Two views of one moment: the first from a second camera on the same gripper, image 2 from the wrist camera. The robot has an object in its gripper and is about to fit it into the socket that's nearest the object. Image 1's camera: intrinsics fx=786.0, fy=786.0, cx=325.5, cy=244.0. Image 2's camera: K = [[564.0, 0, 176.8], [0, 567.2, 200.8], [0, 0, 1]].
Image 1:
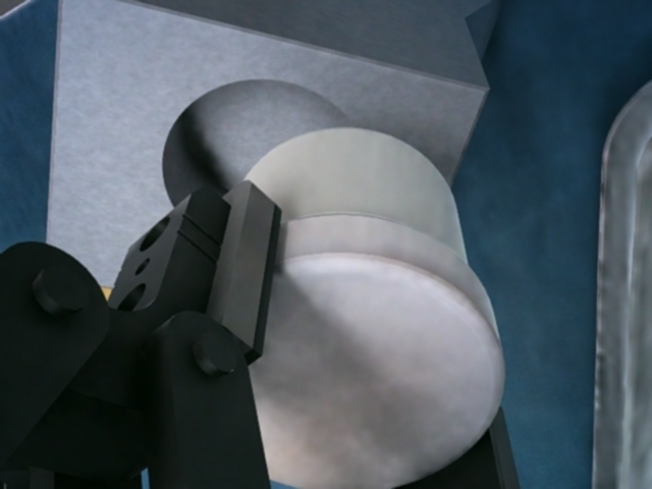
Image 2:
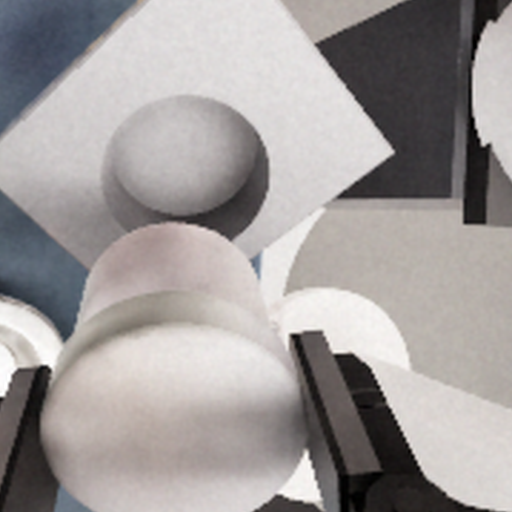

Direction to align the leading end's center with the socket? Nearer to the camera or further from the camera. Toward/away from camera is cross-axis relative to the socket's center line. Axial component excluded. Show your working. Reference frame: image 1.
Image 1: leading end at [344, 223], socket at [266, 177]
Image 2: leading end at [172, 297], socket at [185, 179]
Let g be the gap along the axis, d the offset away from image 1's camera, and s the offset to the right in image 1
s ≈ 18.9 mm
In image 1 it looks 6.8 mm out along the axis: 0.51 g + 0.86 d - 0.08 s = 6.8
In image 2 it looks 31.8 mm out along the axis: 0.37 g - 0.65 d + 0.66 s = 31.8
Solving: g = 33.9 mm, d = -10.4 mm
Answer: Further
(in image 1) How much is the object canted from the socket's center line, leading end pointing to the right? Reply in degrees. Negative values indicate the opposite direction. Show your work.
Leading end at [344, 223]
30 mm back along its center line: [342, 314]
If it were straight, that would be at [343, 314]
The difference has a component of 0.8 px to the left
At about 5.52 px/mm, that's 0.8 / 5.52 = 0.1 mm
Its back end leans asin(0.1 / 30) = 0° that way
Answer: 0
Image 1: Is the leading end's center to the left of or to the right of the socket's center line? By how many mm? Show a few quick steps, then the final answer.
Leading end at [344, 223], socket at [266, 177]
Gap along the axis ≈ 34.0 mm
Pushed straight in, it lands at [344, 148]
Its miss has a component of 75.4 px to the right
Scale that way ≈ 3.99 px/mm
Offset = 75.4 / 3.99 = 18.9 mm
Answer: Right, 18.9 mm
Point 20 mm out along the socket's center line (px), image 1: [259, 220]
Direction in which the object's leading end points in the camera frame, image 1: [0.03, -0.57, 0.82]
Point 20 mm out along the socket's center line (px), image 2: [187, 205]
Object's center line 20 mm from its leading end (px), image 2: [173, 344]
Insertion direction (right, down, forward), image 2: [-0.01, -0.41, 0.91]
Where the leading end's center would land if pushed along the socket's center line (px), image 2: [171, 239]
